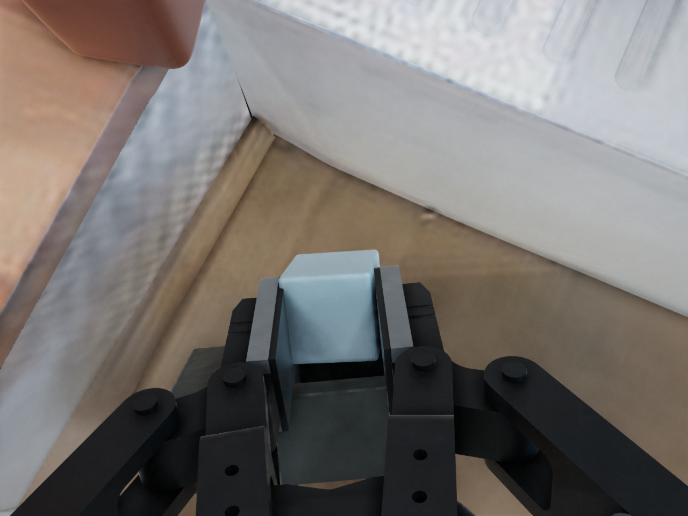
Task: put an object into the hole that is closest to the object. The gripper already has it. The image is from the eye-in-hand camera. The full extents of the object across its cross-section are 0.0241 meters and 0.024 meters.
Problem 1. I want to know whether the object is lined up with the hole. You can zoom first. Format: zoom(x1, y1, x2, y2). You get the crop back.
zoom(260, 250, 460, 450)
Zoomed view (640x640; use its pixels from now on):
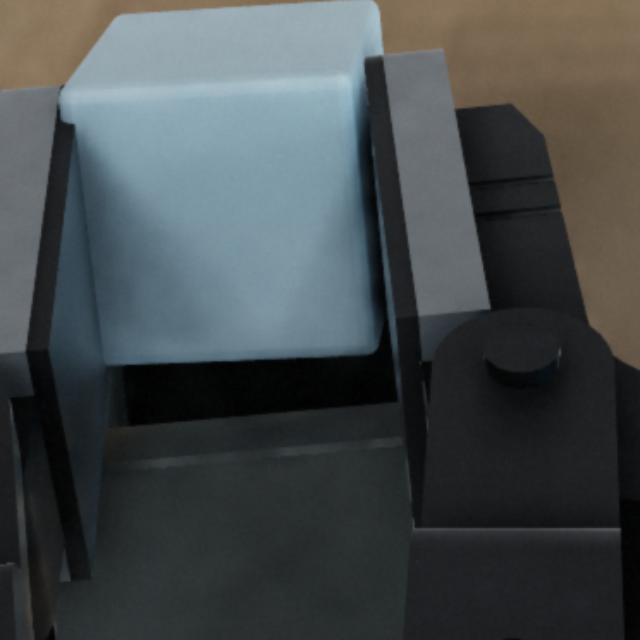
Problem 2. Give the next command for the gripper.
Twist the object 8° counterclockwise, as seen from its back end. Move the object 3 mm farther from the camera. Then slide it straight in.
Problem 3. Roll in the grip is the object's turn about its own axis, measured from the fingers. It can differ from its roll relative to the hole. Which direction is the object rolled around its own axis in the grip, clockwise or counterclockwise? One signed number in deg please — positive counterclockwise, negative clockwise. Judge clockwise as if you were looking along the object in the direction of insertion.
-7
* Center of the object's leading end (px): [253, 309]
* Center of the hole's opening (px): [255, 353]
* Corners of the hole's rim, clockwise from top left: [116, 312], [395, 286], [412, 400], [97, 429]
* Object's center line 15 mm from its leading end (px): [235, 143]
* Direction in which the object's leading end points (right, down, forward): [0.10, 0.96, 0.25]
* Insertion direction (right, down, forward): [0.10, 0.96, 0.25]
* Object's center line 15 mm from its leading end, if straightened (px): [236, 143]
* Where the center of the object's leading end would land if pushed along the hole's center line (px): [259, 367]
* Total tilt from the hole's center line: 0°
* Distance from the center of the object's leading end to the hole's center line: 3 mm
